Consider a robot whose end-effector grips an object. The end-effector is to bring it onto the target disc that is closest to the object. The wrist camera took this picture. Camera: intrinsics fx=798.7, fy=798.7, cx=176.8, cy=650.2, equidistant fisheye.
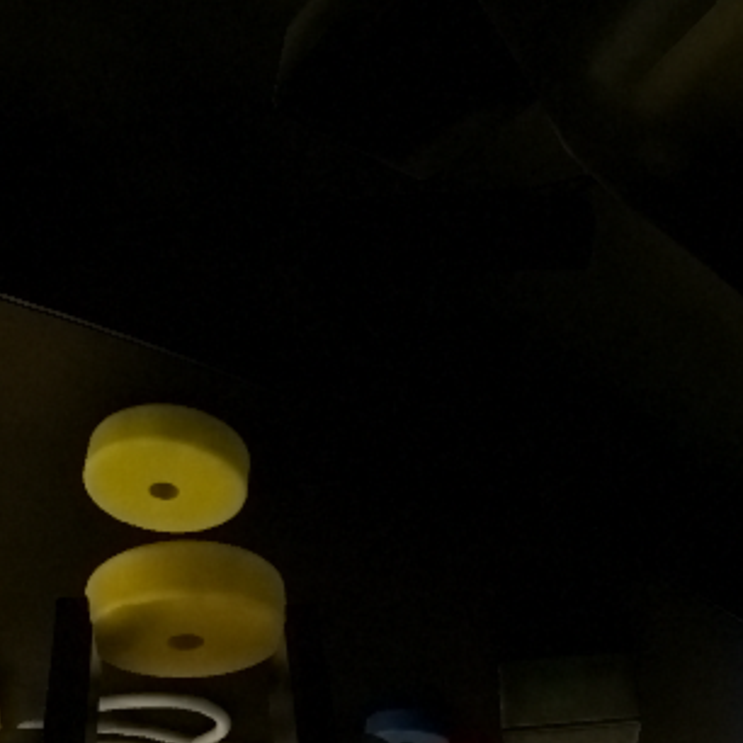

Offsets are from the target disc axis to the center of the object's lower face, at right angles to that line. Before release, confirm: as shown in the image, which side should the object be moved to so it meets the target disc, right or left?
Left
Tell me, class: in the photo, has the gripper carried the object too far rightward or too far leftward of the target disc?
It has carried it too far rightward.
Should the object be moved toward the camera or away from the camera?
away from the camera
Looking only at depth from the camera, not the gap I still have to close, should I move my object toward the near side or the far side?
Toward the far side.
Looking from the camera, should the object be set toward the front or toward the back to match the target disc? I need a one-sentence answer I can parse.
It should be set toward the back.
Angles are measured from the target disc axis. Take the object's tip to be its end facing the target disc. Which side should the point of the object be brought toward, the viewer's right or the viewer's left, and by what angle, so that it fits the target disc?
The viewer's right, 7°
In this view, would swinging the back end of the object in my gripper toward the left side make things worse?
No
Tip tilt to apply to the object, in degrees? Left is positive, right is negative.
-7°
